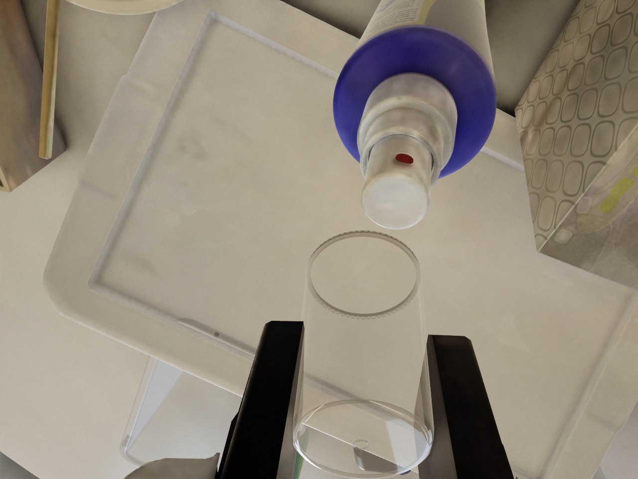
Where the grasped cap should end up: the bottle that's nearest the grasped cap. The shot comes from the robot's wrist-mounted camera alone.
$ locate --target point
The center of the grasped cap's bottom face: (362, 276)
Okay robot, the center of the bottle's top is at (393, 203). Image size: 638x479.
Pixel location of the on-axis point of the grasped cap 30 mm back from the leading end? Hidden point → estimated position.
(361, 403)
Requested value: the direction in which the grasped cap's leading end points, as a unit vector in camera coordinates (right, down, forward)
[0.08, -0.60, 0.79]
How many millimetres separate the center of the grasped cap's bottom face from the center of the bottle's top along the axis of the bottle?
23.3 mm
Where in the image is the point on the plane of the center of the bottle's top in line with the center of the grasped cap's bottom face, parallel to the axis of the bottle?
(378, 213)
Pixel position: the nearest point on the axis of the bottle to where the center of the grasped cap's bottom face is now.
(381, 266)
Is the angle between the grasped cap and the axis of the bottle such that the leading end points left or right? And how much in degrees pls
left, 9°
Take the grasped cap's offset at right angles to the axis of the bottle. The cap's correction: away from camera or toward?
Toward the camera.
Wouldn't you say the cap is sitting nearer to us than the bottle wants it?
No
